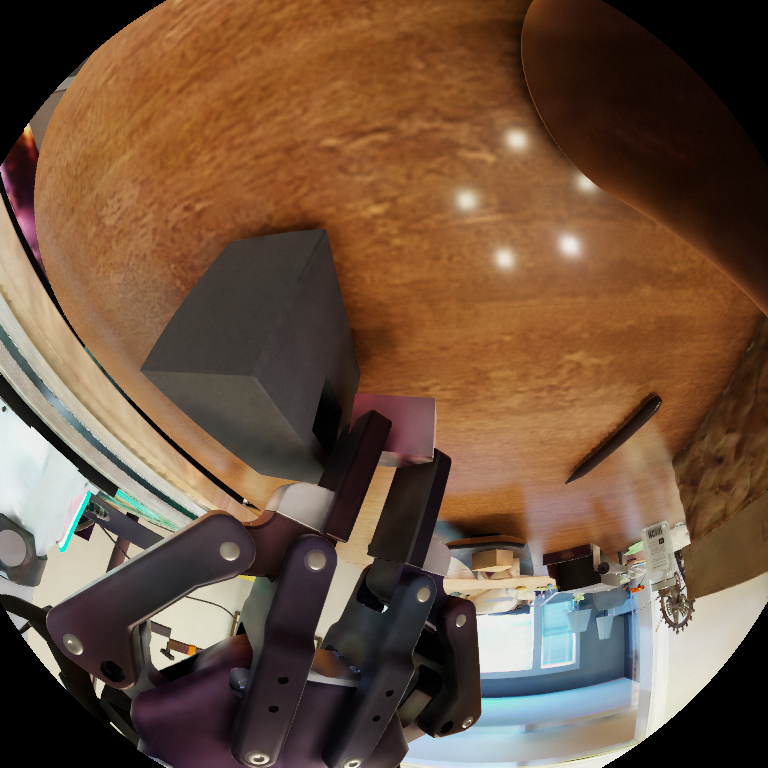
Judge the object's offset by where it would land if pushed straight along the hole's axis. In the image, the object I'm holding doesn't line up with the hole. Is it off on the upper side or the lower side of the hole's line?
lower

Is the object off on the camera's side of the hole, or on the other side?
the other side

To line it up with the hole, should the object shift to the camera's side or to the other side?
the camera's side

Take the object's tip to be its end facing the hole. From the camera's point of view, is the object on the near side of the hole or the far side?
The far side.
